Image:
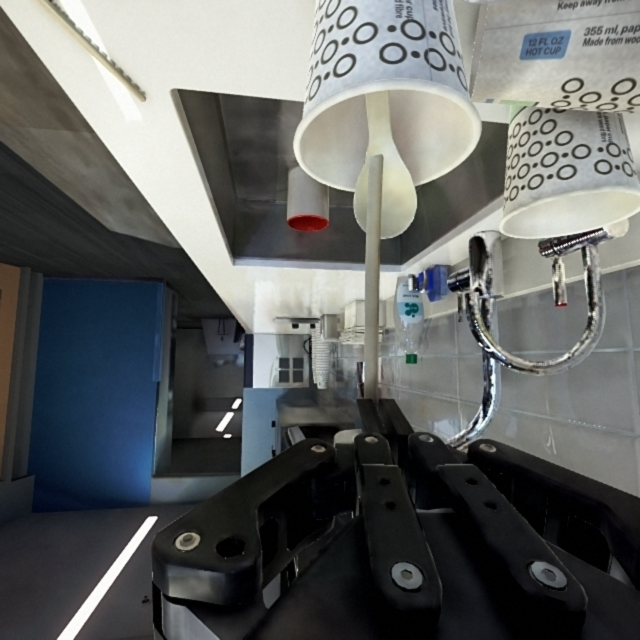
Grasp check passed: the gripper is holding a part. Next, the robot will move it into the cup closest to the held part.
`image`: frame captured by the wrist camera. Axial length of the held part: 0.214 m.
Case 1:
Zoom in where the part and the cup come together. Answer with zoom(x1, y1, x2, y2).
zoom(170, 0, 530, 360)
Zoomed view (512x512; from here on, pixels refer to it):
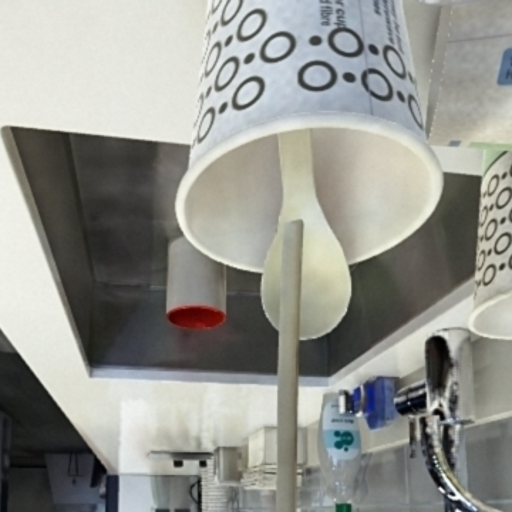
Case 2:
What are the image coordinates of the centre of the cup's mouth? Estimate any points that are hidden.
[303, 215]
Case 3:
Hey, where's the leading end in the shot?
[293, 223]
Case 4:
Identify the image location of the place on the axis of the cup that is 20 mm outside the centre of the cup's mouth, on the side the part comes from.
[304, 270]
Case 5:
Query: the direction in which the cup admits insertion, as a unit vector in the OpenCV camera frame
[0.00, -0.99, 0.11]
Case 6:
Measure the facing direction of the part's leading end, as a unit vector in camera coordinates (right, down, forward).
[0.02, -1.00, 0.10]
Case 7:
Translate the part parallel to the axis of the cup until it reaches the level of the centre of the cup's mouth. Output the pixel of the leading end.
[293, 217]
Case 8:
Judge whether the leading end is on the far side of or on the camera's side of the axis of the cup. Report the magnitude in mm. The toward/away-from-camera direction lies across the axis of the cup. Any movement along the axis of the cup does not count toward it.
Far side, 0.3 mm
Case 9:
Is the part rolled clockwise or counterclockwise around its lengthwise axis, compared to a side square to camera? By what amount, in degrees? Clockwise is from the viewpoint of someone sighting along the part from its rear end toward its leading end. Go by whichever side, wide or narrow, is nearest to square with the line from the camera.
Can't tell exactly from this view: somewhere between 9.0° clockwise and 21.0° counterclockwise. I'd look again from closer, or from another side.
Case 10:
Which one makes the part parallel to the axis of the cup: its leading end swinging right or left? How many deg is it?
Left, 1.1°
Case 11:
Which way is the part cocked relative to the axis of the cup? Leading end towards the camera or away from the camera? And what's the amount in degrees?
Towards, 0.5°
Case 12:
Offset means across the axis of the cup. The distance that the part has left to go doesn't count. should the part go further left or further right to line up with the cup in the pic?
further right
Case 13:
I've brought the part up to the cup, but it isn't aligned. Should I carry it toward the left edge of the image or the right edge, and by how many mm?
The right edge, 3.4 mm
